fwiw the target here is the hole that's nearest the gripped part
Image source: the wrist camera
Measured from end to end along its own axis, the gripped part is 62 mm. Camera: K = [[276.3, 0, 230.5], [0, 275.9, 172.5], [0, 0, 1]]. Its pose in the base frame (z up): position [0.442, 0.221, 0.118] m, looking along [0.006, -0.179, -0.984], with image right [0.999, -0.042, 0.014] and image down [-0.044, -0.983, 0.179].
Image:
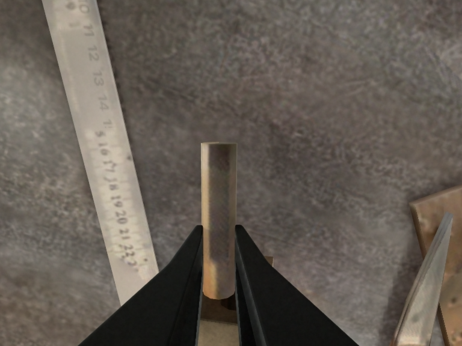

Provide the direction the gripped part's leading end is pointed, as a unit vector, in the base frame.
[-0.05, -1.00, 0.00]
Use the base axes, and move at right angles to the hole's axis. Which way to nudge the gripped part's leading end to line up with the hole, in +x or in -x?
+x
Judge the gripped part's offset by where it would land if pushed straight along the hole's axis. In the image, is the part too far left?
Yes
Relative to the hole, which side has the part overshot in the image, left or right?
Left
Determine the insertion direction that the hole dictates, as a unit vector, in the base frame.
[-0.04, -1.00, 0.00]
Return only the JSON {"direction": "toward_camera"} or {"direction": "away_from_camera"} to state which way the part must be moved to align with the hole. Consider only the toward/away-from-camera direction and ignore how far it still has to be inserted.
{"direction": "away_from_camera"}
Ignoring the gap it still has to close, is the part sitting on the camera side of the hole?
Yes
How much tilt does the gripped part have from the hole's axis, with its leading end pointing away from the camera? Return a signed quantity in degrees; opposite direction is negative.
0
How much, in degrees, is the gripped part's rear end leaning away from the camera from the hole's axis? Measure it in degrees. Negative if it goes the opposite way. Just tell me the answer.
0
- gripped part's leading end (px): [218, 289]
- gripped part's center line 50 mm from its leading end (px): [218, 173]
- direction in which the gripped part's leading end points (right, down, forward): [0.00, 0.98, 0.18]
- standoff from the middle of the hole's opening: 5.0 mm
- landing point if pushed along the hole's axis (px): [219, 300]
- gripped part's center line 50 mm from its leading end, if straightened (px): [217, 173]
